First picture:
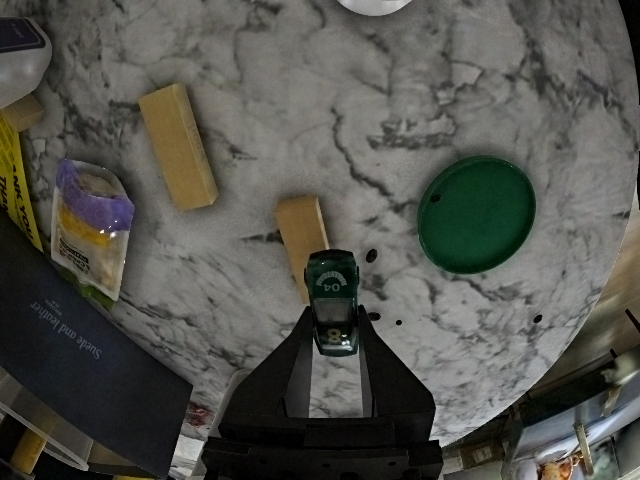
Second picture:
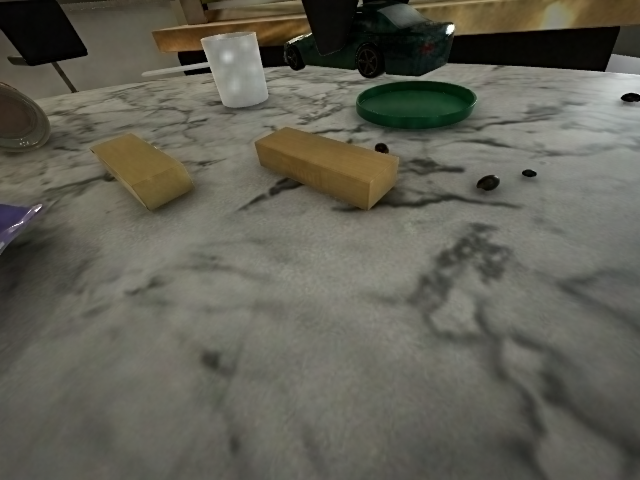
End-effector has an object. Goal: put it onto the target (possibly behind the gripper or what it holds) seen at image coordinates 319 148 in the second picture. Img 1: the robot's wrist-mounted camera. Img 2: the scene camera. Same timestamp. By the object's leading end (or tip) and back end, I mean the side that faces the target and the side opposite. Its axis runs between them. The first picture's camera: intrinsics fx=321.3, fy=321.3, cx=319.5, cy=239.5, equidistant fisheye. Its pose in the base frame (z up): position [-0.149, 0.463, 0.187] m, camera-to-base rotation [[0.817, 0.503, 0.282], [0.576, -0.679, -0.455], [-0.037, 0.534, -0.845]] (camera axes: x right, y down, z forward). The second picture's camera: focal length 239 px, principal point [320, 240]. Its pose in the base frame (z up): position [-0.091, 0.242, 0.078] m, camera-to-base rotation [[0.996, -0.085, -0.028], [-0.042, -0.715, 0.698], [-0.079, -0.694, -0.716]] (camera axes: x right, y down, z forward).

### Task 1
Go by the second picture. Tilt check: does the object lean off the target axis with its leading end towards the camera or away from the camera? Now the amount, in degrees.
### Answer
Away, 0.2°

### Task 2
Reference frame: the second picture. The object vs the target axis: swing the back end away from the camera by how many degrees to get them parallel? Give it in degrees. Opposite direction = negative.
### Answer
0.2

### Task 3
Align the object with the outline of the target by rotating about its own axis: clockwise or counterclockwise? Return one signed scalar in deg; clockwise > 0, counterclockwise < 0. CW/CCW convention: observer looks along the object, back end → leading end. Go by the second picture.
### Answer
-6.4

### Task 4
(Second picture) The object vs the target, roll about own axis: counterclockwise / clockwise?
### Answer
Clockwise

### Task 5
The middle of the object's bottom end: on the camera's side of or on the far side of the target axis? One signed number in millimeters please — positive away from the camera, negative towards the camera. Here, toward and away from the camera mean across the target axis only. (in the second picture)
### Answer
8.8

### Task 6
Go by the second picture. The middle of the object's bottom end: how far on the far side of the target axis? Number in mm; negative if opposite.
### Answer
8.8

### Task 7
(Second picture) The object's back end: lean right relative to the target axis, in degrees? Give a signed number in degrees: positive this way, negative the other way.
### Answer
-1.0
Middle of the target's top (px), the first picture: [308, 260]
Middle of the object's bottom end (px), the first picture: [334, 295]
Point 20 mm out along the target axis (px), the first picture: [306, 280]
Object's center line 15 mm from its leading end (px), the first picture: [333, 314]
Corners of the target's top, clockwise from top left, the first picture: [272, 211], [315, 203], [339, 300], [303, 304]
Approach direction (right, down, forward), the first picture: [0.04, -0.53, 0.84]
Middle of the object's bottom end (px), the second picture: [345, 67]
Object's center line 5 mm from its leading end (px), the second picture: [345, 52]
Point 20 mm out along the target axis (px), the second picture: [315, 104]
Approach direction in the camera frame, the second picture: [0.08, 0.69, 0.72]
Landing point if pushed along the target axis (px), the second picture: [346, 139]
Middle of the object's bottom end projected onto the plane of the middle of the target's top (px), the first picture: [334, 263]

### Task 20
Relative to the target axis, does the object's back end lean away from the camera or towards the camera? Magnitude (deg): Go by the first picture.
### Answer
Towards, 0.4°
